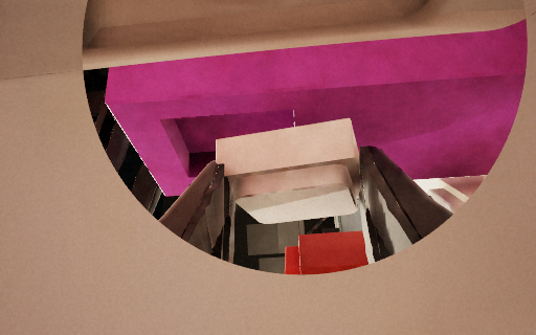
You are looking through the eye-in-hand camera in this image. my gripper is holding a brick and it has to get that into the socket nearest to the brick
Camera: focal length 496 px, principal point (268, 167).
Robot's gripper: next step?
Tilt the brick's rear end 6° toward the camera, pivoting on its leading end. Roll it 11° clockwise, as seen from its rear end. Shift the brick 15.8 mm left and 6.3 mm away from the camera. Then guide it straight in.
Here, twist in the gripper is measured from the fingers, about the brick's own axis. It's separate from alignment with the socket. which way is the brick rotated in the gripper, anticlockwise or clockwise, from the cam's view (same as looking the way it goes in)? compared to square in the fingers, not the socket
anticlockwise
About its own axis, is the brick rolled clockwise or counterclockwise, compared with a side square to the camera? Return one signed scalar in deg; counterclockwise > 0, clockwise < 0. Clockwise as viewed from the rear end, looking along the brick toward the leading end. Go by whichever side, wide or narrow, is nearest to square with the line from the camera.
10
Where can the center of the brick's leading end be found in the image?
(295, 153)
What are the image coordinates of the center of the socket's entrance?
(235, 147)
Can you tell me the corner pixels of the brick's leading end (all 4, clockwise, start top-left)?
(215, 139), (350, 117), (362, 164), (253, 180)
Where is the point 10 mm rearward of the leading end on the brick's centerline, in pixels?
(297, 190)
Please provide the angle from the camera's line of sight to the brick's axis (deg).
68
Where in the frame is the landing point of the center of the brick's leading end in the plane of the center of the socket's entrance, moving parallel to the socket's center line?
(293, 133)
